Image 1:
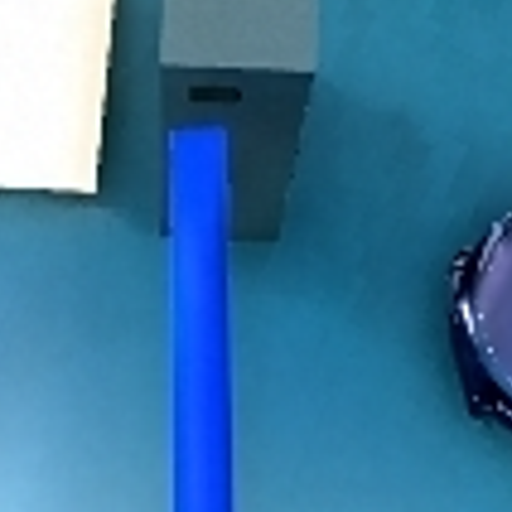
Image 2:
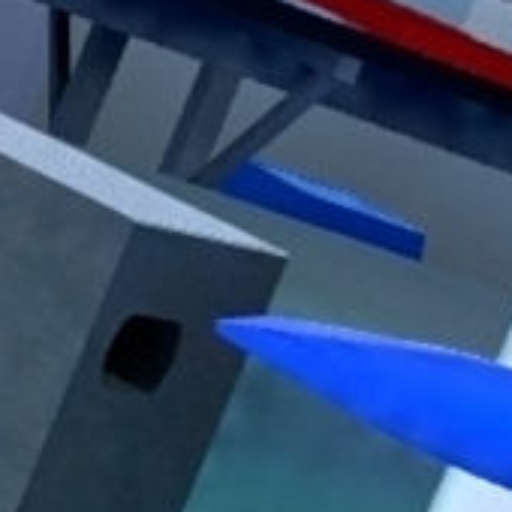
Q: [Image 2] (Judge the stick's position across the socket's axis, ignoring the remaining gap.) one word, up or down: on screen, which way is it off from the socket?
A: up

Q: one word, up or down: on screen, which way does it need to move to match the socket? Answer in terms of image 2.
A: down

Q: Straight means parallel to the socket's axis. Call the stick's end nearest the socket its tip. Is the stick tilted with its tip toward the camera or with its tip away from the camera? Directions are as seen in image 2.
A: It's tilted 2° with its tip toward the camera.

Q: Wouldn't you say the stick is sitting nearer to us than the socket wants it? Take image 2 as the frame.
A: Yes

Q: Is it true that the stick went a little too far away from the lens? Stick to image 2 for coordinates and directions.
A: No

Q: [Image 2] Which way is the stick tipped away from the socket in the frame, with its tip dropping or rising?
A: dropping

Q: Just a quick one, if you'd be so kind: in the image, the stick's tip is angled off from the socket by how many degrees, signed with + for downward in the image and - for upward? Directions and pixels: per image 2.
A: +5°

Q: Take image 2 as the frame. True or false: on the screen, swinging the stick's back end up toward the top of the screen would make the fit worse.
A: True
